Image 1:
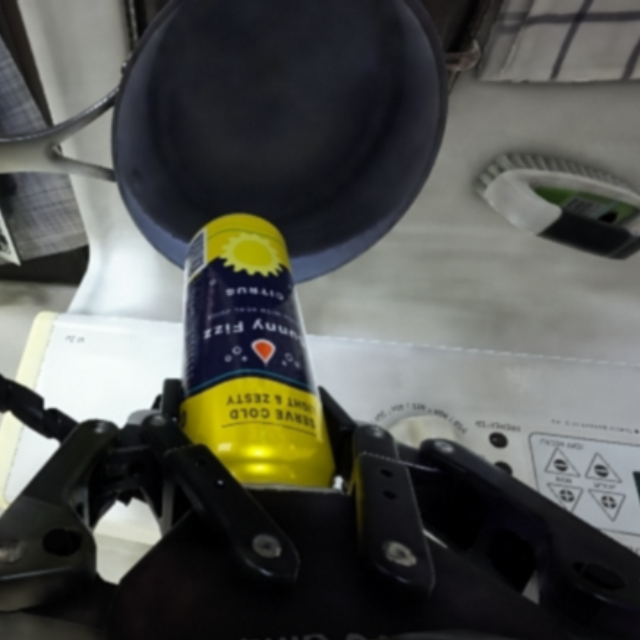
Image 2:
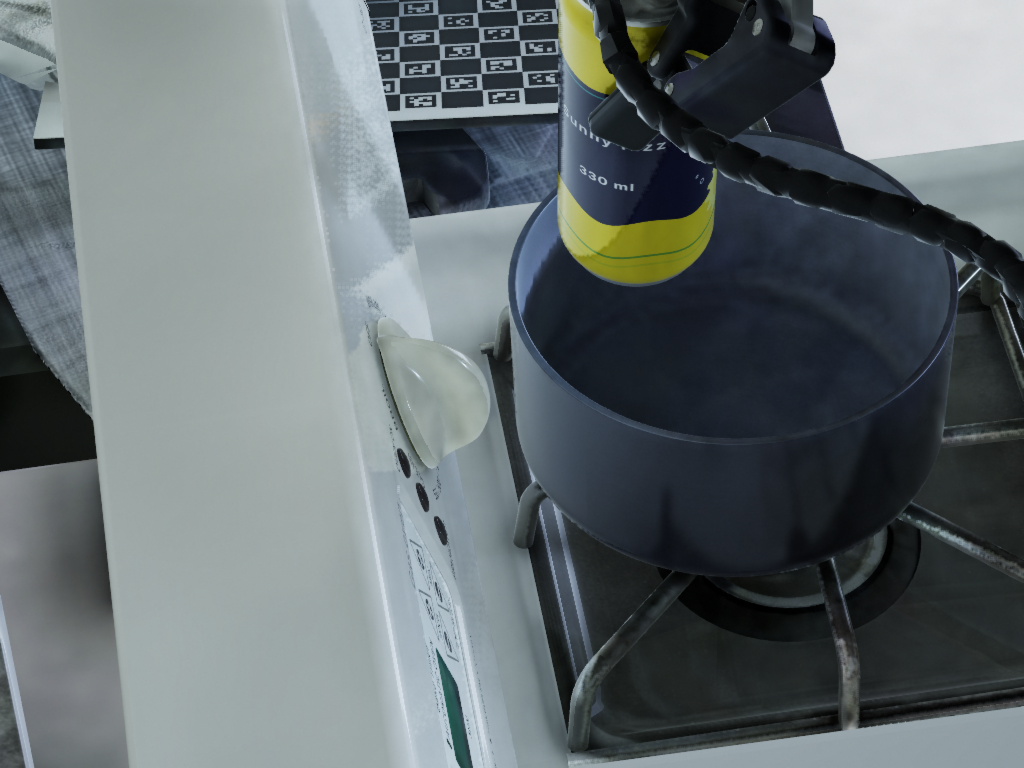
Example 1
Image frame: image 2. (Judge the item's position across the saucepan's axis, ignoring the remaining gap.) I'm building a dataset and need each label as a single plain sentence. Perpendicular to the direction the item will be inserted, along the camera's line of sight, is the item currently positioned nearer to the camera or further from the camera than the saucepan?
It is positioned further from the camera.
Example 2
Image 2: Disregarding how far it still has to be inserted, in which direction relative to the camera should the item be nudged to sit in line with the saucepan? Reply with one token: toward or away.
toward
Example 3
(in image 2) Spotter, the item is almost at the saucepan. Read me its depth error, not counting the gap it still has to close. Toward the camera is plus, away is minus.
-2.3 mm
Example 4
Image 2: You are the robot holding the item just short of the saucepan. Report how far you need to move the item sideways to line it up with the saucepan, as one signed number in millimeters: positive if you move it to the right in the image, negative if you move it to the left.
+35.9 mm
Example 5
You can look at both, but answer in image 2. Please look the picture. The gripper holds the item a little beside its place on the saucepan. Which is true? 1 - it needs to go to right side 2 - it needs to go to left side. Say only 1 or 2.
1
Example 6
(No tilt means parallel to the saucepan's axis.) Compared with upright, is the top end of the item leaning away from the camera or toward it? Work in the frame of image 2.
toward
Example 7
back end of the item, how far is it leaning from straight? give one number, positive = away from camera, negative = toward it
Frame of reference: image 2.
-7.6°
